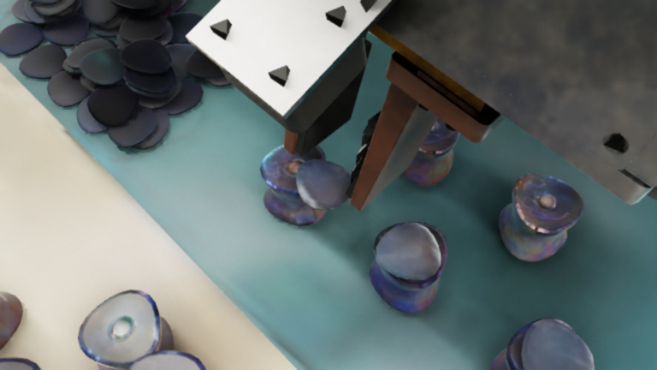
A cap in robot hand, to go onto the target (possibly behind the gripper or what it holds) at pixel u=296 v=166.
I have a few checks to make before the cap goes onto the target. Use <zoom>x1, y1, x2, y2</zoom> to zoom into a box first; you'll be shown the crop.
<zoom>220, 80, 430, 290</zoom>
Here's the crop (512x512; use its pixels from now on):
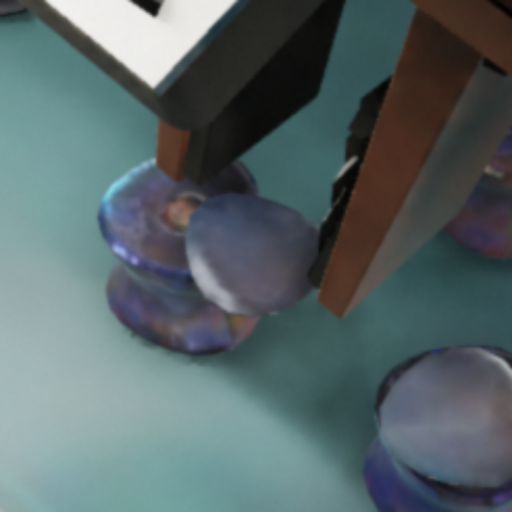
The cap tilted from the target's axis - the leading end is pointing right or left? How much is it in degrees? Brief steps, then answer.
Leading end at (254, 256)
10 mm back along its center line: (266, 211)
If it were straight, that would be at (254, 213)
The difference has a component of 12.2 px right
At about 7.73 px/mm, that's 12.2 / 7.73 = 1.6 mm
Its upper end leans asin(1.6 / 10) = 9° that way, so its leading end points left
Final answer: Left, 9°
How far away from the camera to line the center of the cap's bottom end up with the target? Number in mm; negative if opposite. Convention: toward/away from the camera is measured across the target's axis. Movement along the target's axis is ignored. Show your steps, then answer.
Leading end at (254, 256), target at (185, 210)
Gap along the axis ≈ 2.5 mm
Pushed straight on, it lands at (254, 266)
Its miss has a component of 58.3 px closer to the camera
Scale that way ≈ 5.99 px/mm
Offset = 58.3 / 5.99 = 9.7 mm
Final answer: 9.7
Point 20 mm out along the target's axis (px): (179, 120)
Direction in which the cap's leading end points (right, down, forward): [-0.16, 0.58, 0.80]
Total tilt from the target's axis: 9°
